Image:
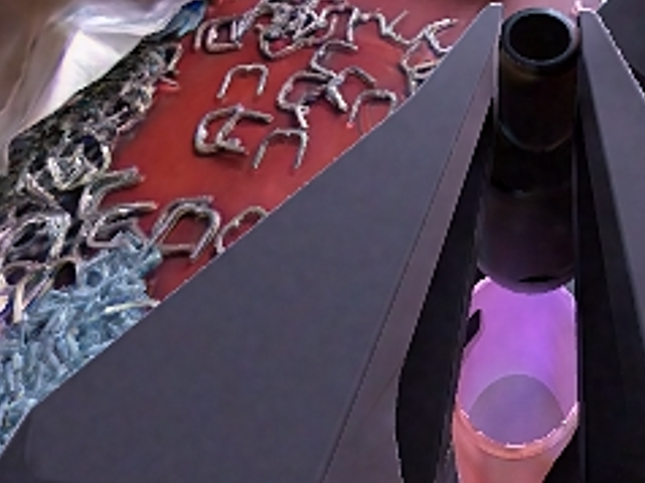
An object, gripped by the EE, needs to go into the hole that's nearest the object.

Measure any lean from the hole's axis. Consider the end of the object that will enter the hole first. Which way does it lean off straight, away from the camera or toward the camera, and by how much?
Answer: Toward the camera, 3°

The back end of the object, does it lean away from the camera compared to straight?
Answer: Yes

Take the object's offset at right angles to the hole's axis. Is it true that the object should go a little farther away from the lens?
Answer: No

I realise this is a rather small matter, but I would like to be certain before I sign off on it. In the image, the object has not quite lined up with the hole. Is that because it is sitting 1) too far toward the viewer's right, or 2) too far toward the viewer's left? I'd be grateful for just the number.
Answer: 1

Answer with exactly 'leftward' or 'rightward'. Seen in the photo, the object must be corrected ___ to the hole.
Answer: leftward

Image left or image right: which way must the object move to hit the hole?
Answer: Image left
